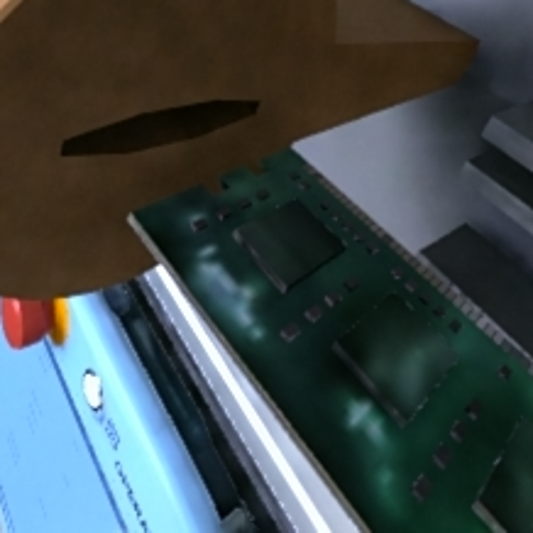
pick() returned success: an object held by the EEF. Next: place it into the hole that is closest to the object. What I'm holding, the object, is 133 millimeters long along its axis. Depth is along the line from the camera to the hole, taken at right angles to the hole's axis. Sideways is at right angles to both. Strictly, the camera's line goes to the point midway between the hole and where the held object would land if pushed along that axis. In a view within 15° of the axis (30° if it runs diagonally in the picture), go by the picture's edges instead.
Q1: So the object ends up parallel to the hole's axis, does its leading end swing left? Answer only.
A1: No

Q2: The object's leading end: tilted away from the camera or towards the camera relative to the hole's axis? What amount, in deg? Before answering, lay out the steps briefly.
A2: Leading end at (220, 178)
30 mm back along its center line: (416, 383)
If it were straight, that would be at (404, 394)
The difference has a component of 3.3 px away from the camera
At about 1.46 px/mm, that's 3.3 / 1.46 = 2.3 mm
Its back end leans asin(2.3 / 30) = 4° that way, so its leading end points towards the camera
So: 4 degrees towards

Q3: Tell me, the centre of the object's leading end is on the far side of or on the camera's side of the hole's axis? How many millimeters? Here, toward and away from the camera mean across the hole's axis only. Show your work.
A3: Leading end at (220, 178), hole at (172, 126)
Gap along the axis ≈ 9.1 mm
Pushed straight in, it lands at (184, 134)
Its miss has a component of 14.0 px away from the camera
Scale that way ≈ 4.22 px/mm
Offset = 14.0 / 4.22 = 3.3 mm
So: 3.3 mm to the far side
